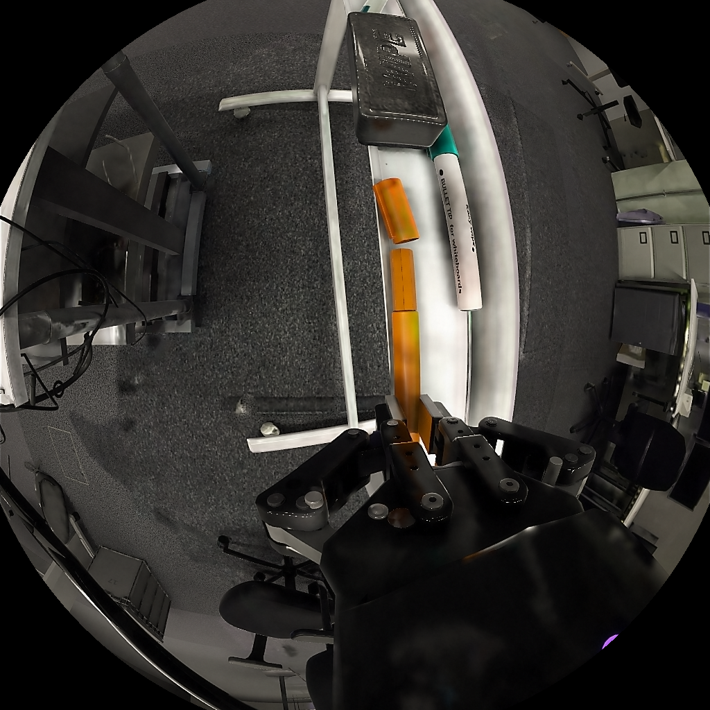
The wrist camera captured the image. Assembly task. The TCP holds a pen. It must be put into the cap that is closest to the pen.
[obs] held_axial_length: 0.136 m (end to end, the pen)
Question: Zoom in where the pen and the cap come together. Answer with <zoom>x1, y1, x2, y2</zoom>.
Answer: <zoom>340, 210, 450, 320</zoom>
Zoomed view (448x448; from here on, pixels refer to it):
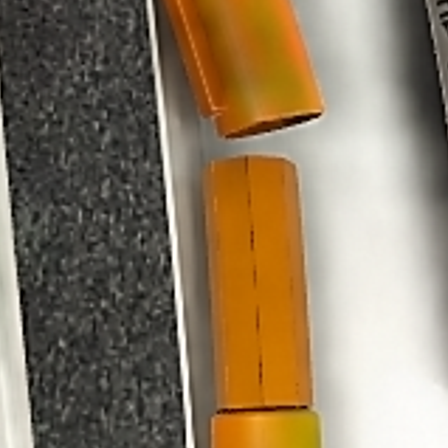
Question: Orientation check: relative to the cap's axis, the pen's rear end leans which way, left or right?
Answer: left
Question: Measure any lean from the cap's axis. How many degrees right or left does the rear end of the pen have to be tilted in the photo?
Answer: 10.5° right.
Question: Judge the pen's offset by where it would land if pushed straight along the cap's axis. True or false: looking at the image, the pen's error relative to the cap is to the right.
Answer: False
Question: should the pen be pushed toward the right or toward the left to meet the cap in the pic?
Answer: toward the right
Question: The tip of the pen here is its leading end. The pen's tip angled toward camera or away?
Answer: away
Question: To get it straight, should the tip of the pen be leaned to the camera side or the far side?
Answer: Lean it 11.8° to the camera side.
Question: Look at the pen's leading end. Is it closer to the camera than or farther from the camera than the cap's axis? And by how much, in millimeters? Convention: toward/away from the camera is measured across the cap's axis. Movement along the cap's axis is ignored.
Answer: Hard to tell from this view: probably between 2.0 mm closer and 16.0 mm farther. A closer look or another angle would help.
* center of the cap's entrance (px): (272, 126)
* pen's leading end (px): (249, 167)
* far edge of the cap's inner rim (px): (273, 130)
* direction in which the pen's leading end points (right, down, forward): [-0.05, -0.99, -0.12]
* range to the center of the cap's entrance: 16.1 cm
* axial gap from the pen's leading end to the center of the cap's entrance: 5.1 mm
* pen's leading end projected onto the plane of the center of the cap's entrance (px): (239, 134)
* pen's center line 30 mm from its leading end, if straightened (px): (301, 364)
